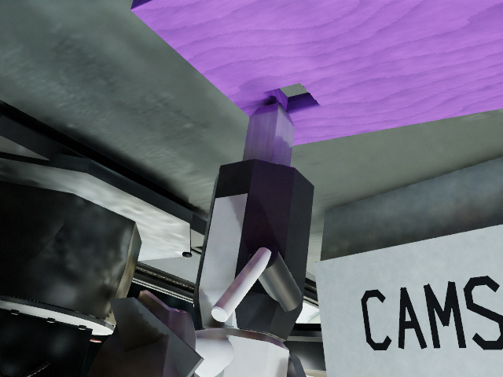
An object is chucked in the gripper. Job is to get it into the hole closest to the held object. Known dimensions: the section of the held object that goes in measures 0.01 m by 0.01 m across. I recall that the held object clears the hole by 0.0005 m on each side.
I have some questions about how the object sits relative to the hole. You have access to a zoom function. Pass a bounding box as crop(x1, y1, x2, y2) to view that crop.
crop(180, 50, 360, 230)
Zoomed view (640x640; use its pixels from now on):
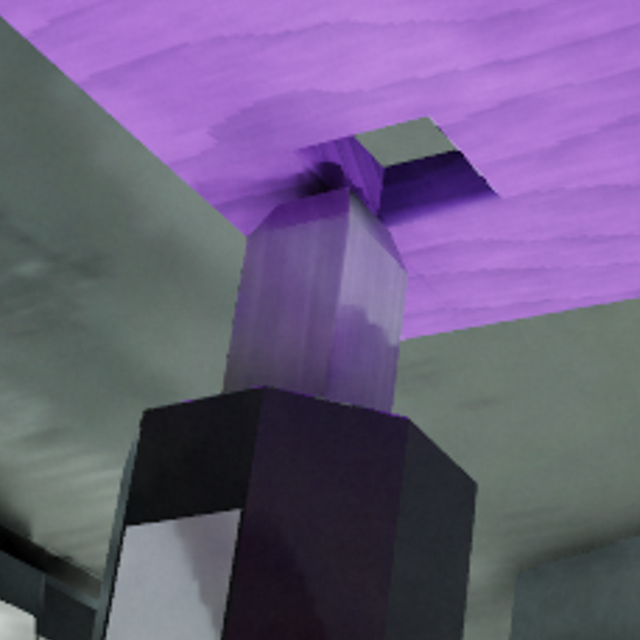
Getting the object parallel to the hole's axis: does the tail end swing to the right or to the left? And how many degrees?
Left, 0.8°
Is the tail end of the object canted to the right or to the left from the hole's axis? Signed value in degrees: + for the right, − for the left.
0.8
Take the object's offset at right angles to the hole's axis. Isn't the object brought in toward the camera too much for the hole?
No
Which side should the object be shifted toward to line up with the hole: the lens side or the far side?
the lens side
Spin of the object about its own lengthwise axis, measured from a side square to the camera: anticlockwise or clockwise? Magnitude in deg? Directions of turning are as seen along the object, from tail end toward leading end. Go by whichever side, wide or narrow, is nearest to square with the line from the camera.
Anticlockwise, 35.6°
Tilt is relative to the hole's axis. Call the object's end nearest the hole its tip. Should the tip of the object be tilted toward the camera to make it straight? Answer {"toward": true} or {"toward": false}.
{"toward": true}
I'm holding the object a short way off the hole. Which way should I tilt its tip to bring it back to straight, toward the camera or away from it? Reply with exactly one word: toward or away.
toward
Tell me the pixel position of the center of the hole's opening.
(400, 175)
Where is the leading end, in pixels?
(333, 217)
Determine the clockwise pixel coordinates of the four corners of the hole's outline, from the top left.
(302, 152), (427, 121), (496, 199), (375, 225)
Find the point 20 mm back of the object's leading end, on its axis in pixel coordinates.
(303, 427)
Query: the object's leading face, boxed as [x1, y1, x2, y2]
[266, 179, 399, 252]
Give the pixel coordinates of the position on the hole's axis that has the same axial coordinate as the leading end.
(396, 202)
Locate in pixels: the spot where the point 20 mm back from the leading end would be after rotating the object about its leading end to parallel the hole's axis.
(299, 432)
